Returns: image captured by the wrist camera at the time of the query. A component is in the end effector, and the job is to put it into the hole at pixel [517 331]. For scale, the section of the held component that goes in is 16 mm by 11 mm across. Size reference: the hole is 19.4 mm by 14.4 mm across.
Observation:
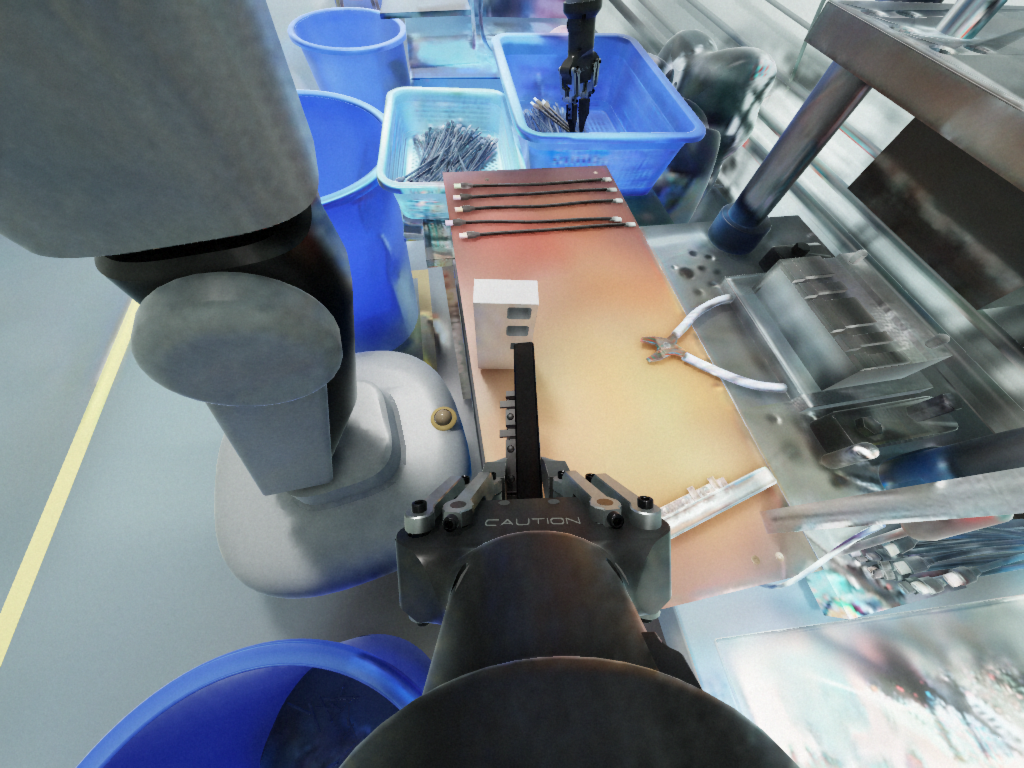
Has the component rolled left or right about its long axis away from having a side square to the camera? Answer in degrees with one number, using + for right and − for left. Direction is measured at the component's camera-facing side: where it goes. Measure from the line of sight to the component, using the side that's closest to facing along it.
-4

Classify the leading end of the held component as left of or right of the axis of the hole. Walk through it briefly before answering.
Leading end at (523, 345), hole at (517, 331)
Gap along the axis ≈ 23.1 mm
Pushed straight in, it lands at (523, 323)
Its miss has a component of 6.0 px right
Scale that way ≈ 1.17 px/mm
Offset = 6.0 / 1.17 = 5.1 mm
Final answer: right

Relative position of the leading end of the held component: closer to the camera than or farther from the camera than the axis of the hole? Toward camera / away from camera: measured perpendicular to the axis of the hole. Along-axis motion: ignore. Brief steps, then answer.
Leading end at (523, 345), hole at (517, 331)
Gap along the axis ≈ 23.1 mm
Pushed straight in, it lands at (523, 323)
Its miss has a component of 7.8 px closer to the camera
Scale that way ≈ 0.73 px/mm
Offset = 7.8 / 0.73 = 10.7 mm
Final answer: closer

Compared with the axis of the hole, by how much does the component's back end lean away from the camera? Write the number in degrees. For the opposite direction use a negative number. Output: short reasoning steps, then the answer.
Leading end at (523, 345)
50 mm back along its center line: (526, 399)
If it were straight, that would be at (525, 401)
The difference has a component of 1.7 px closer to the camera
At about 0.58 px/mm, that's 1.7 / 0.58 = 2.9 mm
Its back end leans asin(2.9 / 50) = 3° that way, so its leading end points farther from the camera
Final answer: -3

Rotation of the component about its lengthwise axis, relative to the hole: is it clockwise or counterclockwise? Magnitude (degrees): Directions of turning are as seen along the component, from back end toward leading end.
10° counterclockwise

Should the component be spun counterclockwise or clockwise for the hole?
Clockwise

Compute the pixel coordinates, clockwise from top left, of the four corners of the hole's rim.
(506, 325), (529, 326), (527, 336), (506, 335)

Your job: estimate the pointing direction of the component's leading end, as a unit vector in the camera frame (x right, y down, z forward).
[-0.01, -0.85, 0.52]

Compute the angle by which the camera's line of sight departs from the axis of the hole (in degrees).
53

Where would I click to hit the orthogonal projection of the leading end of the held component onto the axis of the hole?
(517, 353)
